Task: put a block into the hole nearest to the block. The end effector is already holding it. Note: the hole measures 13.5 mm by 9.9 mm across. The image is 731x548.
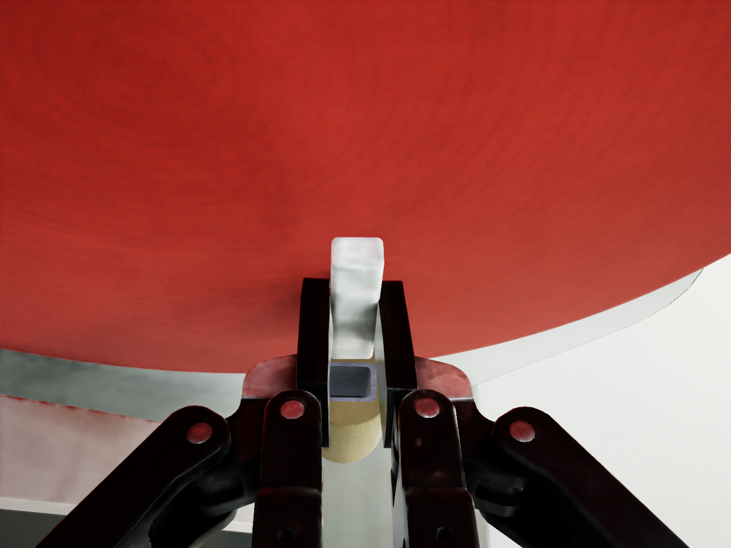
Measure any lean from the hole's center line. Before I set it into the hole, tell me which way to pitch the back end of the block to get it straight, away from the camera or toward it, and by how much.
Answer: Toward the camera by 4.6°

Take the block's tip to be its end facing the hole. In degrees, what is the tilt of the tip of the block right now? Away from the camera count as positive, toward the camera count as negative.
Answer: -4.6°

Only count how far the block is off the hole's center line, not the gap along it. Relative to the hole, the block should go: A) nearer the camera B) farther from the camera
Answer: A

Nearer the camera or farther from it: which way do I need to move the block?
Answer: Nearer the camera.

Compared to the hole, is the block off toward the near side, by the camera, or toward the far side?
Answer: Toward the far side, 3.2 mm.
